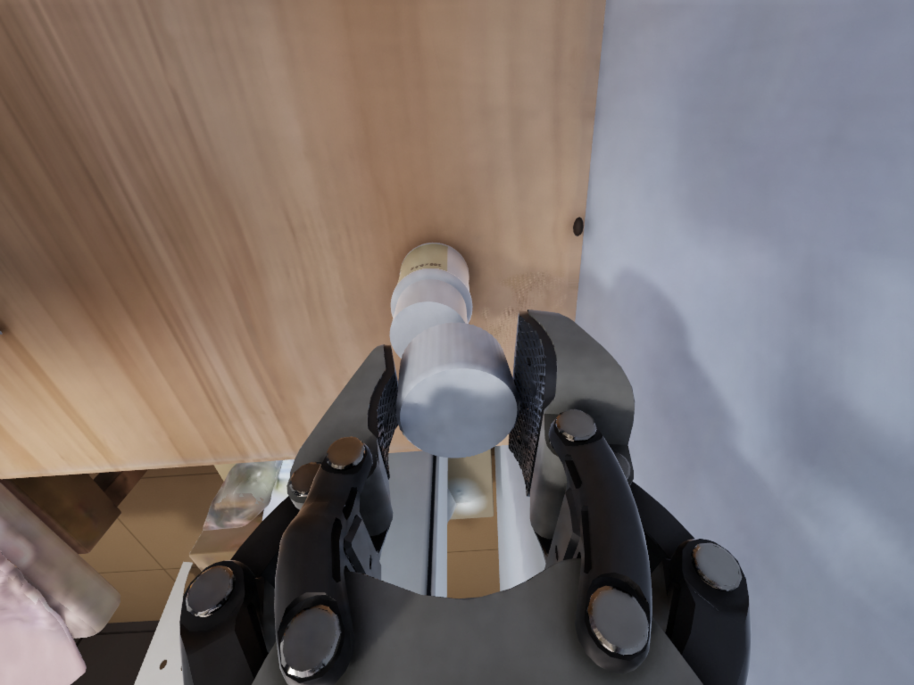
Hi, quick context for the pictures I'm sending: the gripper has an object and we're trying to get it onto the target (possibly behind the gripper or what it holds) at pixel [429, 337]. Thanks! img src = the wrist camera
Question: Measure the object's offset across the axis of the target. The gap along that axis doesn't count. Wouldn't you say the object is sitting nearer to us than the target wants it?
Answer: Yes
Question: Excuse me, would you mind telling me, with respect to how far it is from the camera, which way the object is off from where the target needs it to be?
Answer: Too near the camera
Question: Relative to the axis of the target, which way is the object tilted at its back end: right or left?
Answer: Right
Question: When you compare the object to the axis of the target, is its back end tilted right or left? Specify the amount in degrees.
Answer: Right, 4 degrees
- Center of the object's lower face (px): (453, 369)
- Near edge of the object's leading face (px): (456, 322)
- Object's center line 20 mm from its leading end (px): (458, 407)
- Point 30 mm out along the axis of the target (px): (425, 382)
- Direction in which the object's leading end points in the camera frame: [-0.08, -0.51, 0.85]
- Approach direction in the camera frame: [-0.02, -0.53, 0.85]
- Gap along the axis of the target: 26.8 mm
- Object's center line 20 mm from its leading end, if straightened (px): (453, 408)
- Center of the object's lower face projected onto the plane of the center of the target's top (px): (452, 330)
